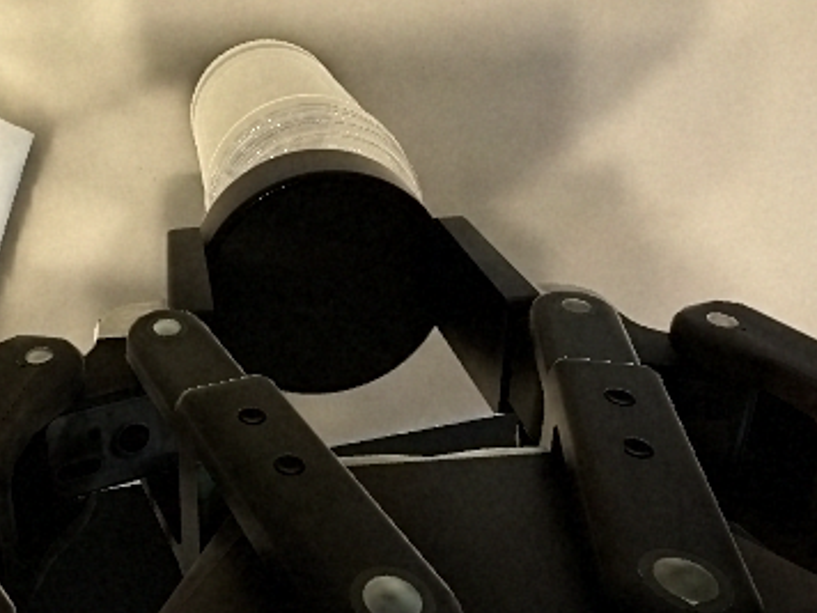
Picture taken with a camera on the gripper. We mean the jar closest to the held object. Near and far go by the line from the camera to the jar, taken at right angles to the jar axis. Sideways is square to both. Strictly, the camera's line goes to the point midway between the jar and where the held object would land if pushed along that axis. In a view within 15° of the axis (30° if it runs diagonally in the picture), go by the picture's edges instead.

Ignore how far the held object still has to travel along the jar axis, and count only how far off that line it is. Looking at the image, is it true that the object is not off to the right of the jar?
Yes
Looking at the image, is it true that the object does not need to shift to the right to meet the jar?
No
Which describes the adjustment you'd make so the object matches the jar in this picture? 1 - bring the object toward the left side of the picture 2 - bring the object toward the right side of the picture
2
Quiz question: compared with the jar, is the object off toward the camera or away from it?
Away from it
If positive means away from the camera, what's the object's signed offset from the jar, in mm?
+2.4 mm
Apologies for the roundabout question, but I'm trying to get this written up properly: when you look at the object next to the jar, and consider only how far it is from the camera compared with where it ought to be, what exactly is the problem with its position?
It's too far from the camera
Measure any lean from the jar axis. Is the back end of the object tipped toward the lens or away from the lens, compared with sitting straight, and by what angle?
Away from the lens, 2.5°
